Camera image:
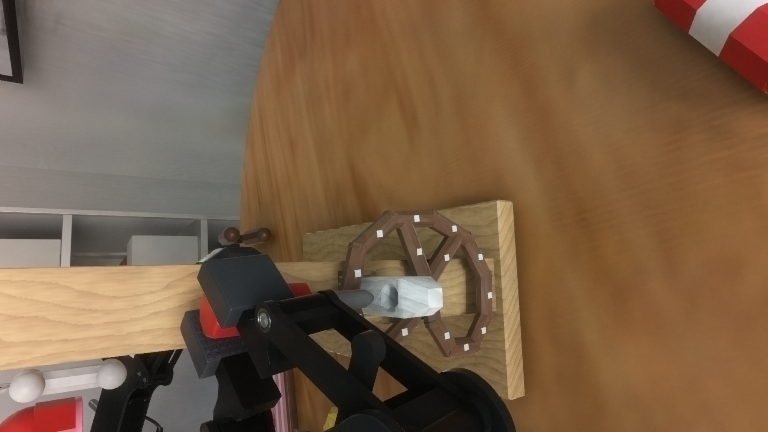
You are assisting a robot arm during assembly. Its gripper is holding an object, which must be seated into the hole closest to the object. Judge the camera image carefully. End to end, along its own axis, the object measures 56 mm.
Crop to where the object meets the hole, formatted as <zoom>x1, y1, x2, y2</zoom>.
<zoom>330, 260, 430, 360</zoom>
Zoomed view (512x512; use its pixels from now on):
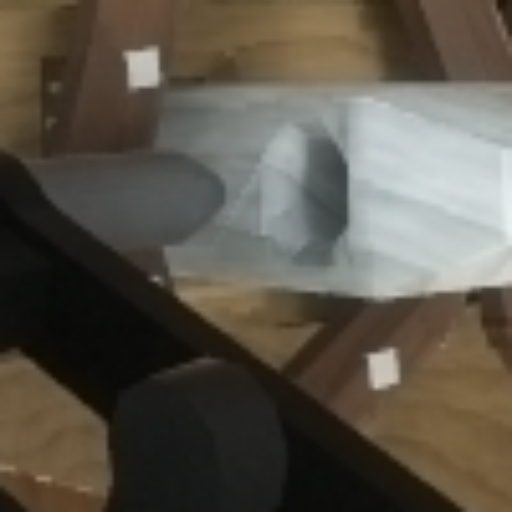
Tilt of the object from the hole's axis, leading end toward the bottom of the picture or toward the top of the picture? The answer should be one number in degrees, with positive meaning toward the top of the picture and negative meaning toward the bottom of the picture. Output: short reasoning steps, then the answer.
Leading end at [216, 192]
10 mm back along its center line: [95, 203]
If it were straight, that would be at [88, 202]
The difference has a component of 1.8 px toward the bottom of the picture
At about 15.79 px/mm, that's 1.8 / 15.79 = 0.1 mm
Its rear end leans asin(0.1 / 10) = 1° that way, so its leading end points toward the top of the picture
Answer: 1
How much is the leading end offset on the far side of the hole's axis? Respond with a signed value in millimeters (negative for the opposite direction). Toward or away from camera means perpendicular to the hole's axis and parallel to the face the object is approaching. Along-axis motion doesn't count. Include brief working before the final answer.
Leading end at [216, 192], hole at [304, 191]
Gap along the axis ≈ 3.0 mm
Pushed straight in, it lands at [253, 189]
Its miss has a component of 51.0 px further from the camera
Scale that way ≈ 8.68 px/mm
Offset = 51.0 / 8.68 = 5.9 mm
Answer: 5.9
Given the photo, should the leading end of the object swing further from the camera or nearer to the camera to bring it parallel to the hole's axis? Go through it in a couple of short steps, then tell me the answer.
If it were straight, the object would be seen about 56° from end-on
It's seen about 51° from end-on
Its rear end leans 56 - 51 = 5° nearer to the camera, so its leading end points further from the camera
Answer: Nearer
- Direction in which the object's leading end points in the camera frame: [0.76, 0.04, 0.65]
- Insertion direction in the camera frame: [0.81, 0.04, 0.58]
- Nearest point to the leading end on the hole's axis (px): [267, 194]
